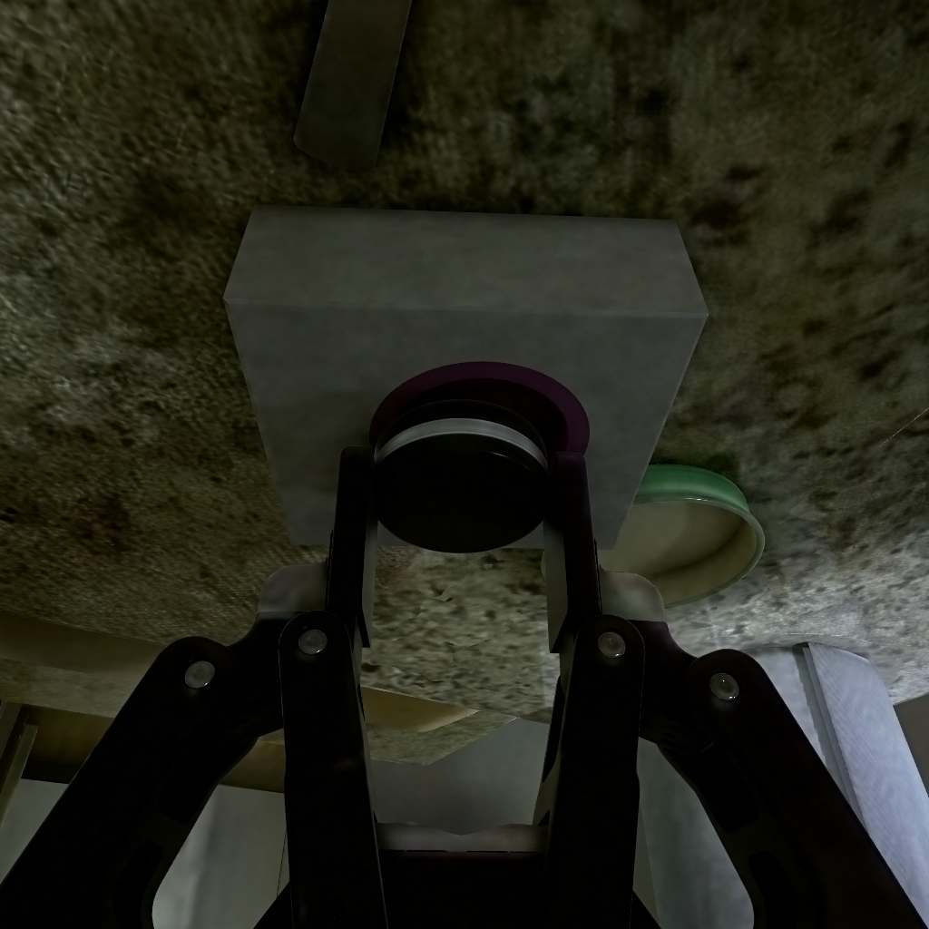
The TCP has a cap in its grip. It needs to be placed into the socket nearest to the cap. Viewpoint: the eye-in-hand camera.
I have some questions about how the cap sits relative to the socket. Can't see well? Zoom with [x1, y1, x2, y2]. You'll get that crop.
[270, 270, 650, 650]
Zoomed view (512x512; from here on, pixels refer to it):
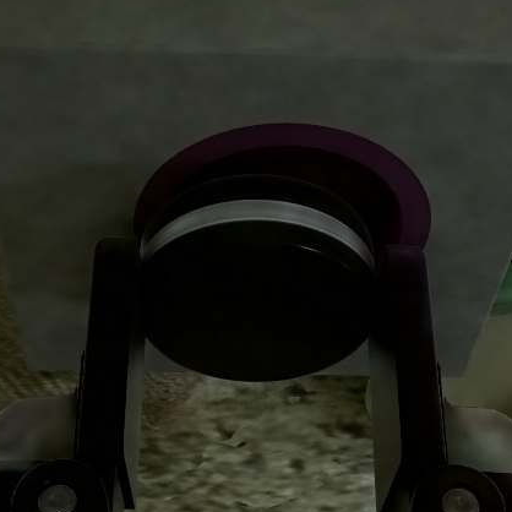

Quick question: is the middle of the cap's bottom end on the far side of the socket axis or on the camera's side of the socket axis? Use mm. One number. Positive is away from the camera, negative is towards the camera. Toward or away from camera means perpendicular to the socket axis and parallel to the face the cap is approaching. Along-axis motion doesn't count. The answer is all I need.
+2.6

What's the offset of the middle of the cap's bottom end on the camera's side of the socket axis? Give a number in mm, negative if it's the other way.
-2.6

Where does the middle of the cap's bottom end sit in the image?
x=256, y=253

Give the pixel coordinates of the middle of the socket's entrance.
x=282, y=232

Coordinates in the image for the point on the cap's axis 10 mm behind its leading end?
x=256, y=299

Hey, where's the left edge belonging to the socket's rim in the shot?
x=162, y=234

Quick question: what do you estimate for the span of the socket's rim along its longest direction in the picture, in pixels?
241 px

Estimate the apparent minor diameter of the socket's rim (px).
157 px

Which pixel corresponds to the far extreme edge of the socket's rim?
x=282, y=303

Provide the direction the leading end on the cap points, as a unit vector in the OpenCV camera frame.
[0.00, -0.77, 0.64]

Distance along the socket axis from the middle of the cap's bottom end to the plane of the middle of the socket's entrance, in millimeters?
2.4 mm

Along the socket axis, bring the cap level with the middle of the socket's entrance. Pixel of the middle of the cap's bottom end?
x=256, y=242

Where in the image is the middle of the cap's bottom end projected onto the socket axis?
x=282, y=243
